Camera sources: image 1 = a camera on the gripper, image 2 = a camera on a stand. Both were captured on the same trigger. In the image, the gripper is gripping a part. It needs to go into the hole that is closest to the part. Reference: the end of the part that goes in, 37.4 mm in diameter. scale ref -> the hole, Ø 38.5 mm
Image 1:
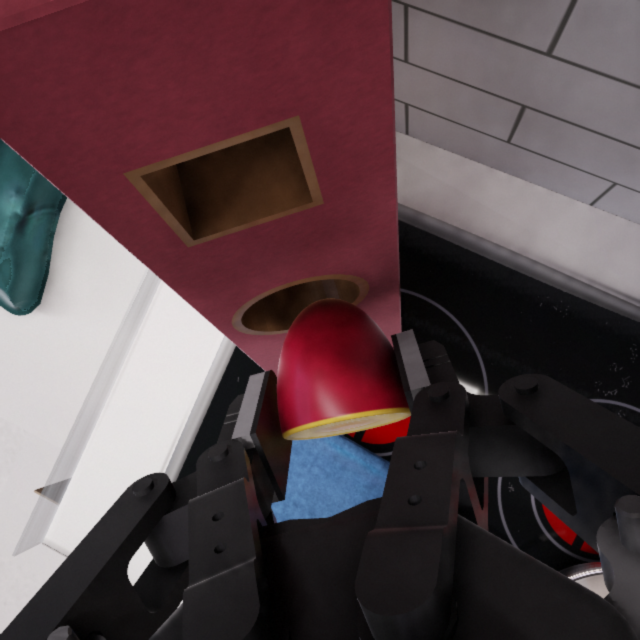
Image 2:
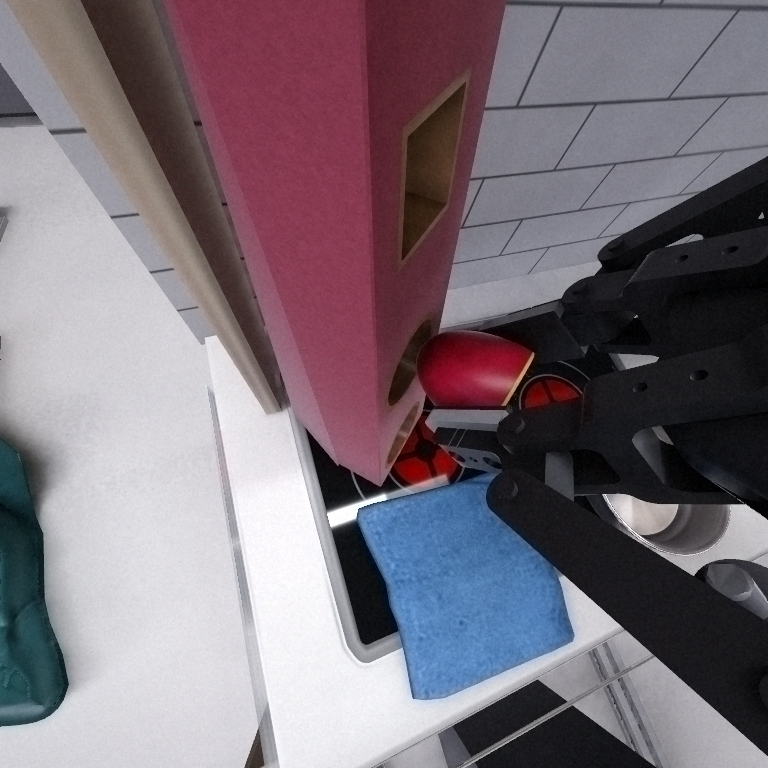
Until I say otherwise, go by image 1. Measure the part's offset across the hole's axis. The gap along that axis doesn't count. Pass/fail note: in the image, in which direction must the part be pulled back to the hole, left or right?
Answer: Left

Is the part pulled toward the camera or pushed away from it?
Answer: pulled

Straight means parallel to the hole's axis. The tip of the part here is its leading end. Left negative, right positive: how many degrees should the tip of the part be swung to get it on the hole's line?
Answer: -5.4°

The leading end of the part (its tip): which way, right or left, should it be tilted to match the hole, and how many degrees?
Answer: Left, 5.4°
